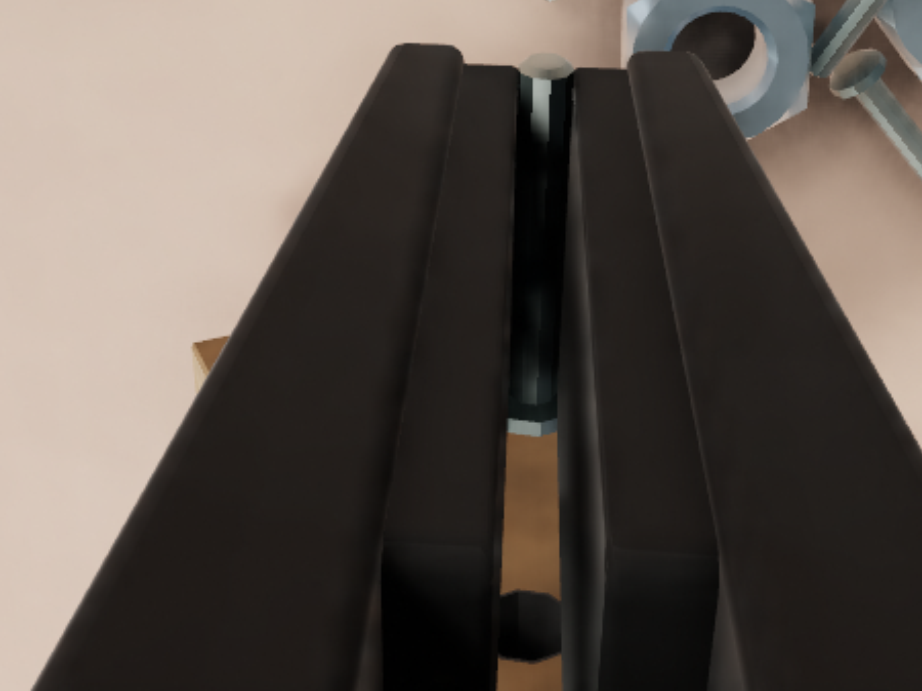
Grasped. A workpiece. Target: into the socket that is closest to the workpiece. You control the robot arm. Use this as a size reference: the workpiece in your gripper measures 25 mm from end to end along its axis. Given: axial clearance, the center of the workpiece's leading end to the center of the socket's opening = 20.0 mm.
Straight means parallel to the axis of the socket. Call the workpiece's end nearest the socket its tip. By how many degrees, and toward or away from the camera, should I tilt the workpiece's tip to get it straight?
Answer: 7.6 degrees, toward the camera.
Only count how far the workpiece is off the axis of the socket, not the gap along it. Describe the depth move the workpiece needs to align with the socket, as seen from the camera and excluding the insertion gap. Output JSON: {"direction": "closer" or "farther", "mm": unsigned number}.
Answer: {"direction": "farther", "mm": 3.8}
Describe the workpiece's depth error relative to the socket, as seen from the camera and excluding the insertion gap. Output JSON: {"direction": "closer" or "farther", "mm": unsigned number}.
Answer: {"direction": "closer", "mm": 3.8}
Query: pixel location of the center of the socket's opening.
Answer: (525, 625)
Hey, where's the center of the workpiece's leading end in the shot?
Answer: (531, 420)
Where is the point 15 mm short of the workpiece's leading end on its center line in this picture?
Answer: (539, 218)
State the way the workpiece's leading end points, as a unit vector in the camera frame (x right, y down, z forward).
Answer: [-0.02, 0.86, 0.52]
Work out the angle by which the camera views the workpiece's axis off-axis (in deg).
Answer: 49.0 degrees
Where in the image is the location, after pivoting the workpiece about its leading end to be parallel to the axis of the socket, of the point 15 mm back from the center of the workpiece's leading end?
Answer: (536, 201)
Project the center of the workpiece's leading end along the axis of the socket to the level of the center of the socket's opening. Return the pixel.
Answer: (525, 663)
